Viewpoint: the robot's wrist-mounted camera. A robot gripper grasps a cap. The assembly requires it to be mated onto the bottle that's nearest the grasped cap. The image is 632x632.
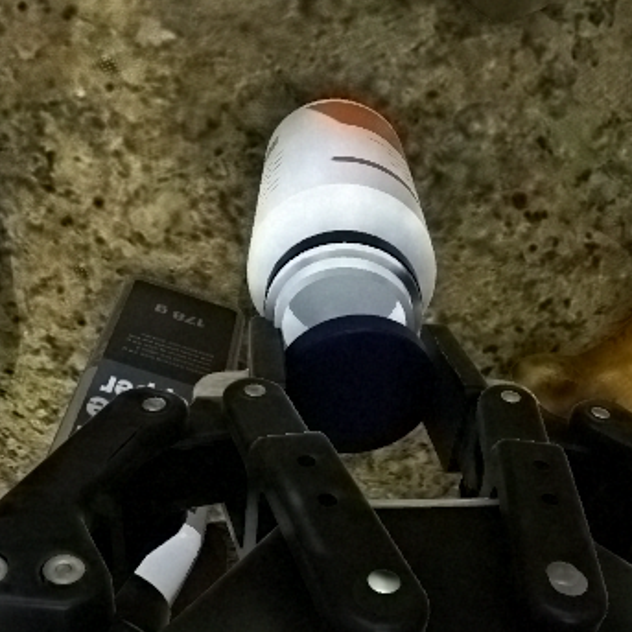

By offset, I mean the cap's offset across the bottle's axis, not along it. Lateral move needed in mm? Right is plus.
-1.7 mm

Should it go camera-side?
Yes.

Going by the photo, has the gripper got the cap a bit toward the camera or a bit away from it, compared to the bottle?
A bit away from the camera, 13.0 mm.

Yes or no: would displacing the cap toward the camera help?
Yes

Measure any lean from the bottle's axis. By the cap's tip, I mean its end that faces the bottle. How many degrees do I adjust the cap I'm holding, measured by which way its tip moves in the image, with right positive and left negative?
5.5°
